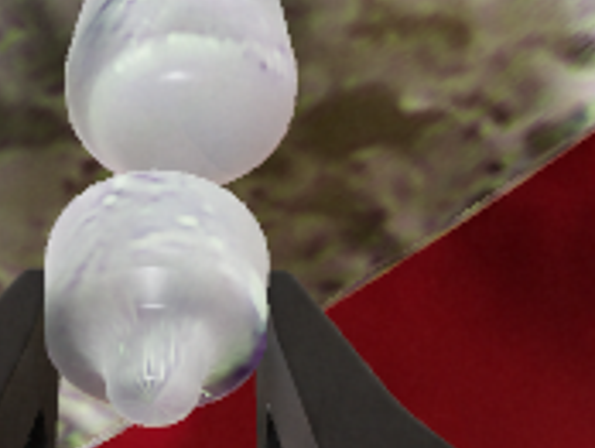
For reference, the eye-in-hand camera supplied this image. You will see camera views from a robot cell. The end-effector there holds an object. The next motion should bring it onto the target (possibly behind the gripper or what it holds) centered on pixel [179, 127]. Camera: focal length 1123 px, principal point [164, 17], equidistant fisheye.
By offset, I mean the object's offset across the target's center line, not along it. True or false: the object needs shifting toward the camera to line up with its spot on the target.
True

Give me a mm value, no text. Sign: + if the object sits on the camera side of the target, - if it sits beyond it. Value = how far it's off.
-1.9

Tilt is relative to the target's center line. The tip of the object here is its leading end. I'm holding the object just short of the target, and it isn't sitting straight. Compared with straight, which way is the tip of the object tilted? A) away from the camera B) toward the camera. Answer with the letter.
B

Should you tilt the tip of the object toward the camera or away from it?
away

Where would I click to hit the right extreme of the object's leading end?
[267, 255]

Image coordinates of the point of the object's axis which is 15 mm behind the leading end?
[154, 356]

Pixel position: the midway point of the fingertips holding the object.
[157, 314]

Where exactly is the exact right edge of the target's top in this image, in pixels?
[251, 129]

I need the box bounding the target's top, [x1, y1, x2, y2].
[109, 65, 250, 185]

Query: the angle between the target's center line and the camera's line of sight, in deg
32

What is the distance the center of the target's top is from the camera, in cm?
13.5 cm

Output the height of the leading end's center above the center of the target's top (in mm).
21.9

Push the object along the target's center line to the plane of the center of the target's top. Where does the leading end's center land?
[162, 140]

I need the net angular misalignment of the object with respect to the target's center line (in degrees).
2
